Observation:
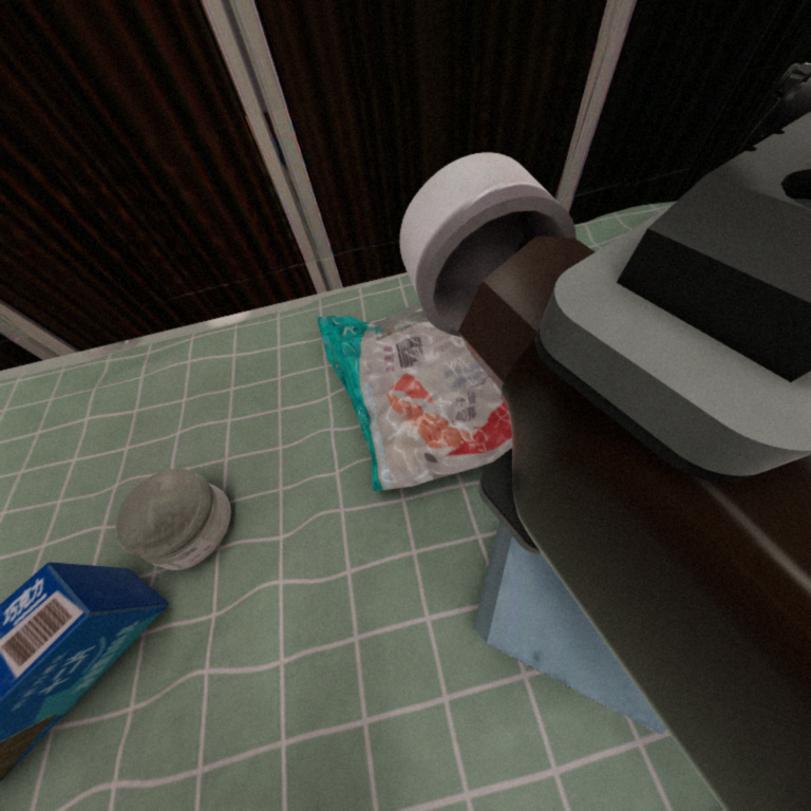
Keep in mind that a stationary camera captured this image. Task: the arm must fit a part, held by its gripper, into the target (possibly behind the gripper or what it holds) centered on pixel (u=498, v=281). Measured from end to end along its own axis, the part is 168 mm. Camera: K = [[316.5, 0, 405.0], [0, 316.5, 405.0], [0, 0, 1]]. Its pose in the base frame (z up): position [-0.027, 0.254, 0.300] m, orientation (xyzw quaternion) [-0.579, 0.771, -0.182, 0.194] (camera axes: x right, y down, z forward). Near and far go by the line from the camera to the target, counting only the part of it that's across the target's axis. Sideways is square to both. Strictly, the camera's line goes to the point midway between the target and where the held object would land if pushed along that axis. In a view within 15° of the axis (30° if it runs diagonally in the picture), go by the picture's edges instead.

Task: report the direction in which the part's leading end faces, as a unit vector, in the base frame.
[0.97, 0.24, 0.01]
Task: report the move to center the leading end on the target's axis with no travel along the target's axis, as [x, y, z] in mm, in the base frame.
[0.0, 0.5, -0.8]
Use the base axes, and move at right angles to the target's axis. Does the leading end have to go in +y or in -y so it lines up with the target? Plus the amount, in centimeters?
+y, 0.1 cm
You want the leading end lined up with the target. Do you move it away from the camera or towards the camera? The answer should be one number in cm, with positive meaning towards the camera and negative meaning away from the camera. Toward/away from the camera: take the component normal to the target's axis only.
0.0
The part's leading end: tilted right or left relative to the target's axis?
Left
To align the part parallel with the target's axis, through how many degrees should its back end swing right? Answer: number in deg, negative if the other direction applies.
-11
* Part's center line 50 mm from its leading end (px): (737, 504)
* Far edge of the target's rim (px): (520, 315)
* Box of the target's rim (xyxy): [434, 210, 565, 331]
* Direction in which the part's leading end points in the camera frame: [-0.48, -0.74, 0.47]
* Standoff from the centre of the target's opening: 0.9 cm
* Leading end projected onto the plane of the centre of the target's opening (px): (500, 278)
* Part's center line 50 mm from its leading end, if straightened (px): (673, 536)
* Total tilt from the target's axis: 14°
